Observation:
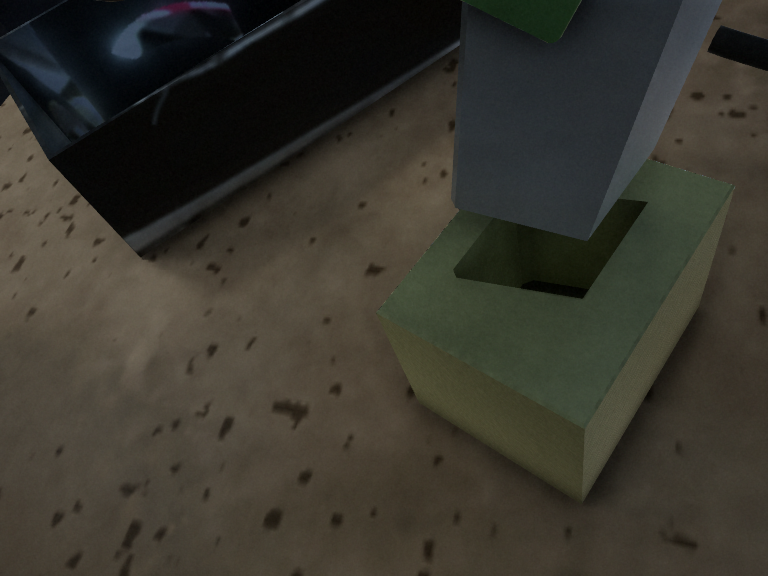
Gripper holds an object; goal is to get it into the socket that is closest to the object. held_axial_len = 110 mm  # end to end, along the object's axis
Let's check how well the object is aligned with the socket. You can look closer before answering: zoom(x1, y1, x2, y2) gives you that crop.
zoom(328, 0, 768, 440)
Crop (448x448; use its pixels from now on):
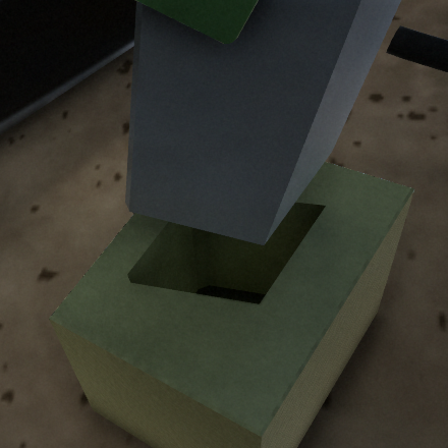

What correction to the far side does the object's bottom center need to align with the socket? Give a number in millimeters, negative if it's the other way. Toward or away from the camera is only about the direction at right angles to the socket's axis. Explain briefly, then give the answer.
Bottom at (228, 178), socket at (224, 242)
Gap along the axis ≈ 16.6 mm
Pushed straight in, it lands at (230, 230)
Its miss has a component of 12.0 px to the far side
Scale that way ≈ 3.53 px/mm
Offset = 12.0 / 3.53 = 3.4 mm
Final answer: -3.4

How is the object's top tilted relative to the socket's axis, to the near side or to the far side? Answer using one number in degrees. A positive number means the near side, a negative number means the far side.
4

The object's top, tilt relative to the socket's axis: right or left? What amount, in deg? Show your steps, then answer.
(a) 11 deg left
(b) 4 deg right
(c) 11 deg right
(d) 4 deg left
Bottom at (228, 178)
30 mm back along its center line: (260, 58)
If it were straight, that would be at (223, 52)
The difference has a component of 36.7 px right
At about 6.4 px/mm, that's 36.7 / 6.4 = 5.7 mm
Its top leans asin(5.7 / 30) = 11° that way, so its bottom points left
Final answer: c

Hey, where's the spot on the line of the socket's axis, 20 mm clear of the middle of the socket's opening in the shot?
(220, 180)

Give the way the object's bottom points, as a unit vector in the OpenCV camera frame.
[0.06, 0.50, 0.87]
